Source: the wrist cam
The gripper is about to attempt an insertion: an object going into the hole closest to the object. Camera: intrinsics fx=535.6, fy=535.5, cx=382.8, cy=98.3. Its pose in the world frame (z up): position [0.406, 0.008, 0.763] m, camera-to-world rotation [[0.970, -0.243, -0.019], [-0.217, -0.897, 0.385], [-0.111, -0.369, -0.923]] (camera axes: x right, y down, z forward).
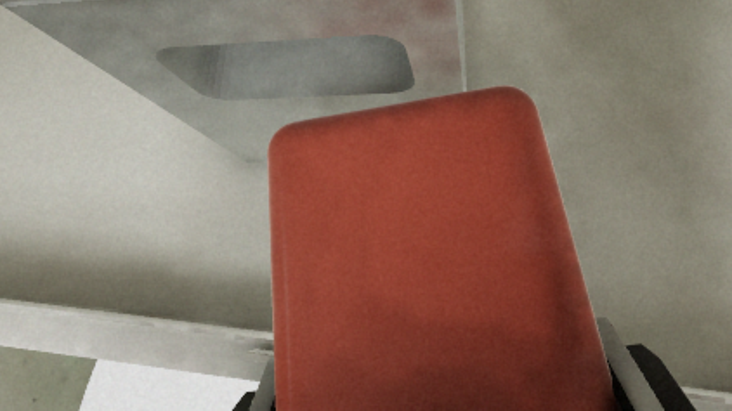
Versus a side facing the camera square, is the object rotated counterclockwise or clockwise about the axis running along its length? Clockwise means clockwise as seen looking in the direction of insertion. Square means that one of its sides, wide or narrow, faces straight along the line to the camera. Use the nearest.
Counterclockwise
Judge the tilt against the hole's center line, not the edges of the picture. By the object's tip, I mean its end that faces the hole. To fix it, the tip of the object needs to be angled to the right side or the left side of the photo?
It needs to be angled to the right side.
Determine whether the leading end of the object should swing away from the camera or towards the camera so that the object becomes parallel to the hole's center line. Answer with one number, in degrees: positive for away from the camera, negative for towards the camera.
-4.5
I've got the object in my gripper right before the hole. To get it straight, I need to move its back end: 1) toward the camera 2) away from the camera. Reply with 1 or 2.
2
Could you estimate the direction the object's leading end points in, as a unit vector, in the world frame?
[0.09, 0.99, -0.05]
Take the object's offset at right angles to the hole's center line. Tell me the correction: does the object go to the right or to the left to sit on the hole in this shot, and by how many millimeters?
To the left, 29.9 millimeters
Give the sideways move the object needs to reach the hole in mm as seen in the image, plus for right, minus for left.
-29.9 mm
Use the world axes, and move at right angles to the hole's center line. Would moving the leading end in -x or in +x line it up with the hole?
-x
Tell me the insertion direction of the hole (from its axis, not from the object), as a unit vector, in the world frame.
[0.24, 0.97, 0.00]
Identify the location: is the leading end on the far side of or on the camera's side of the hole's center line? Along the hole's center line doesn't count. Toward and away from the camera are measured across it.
Camera's side
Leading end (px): (400,120)
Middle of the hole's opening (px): (290,72)
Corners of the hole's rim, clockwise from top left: (141,49), (401,33), (418,92), (208,101)
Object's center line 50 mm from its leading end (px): (431,329)
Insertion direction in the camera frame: [0.02, -0.93, 0.37]
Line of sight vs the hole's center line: 66.1°
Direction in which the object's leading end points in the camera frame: [-0.12, -0.90, 0.43]
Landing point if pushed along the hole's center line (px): (401,71)
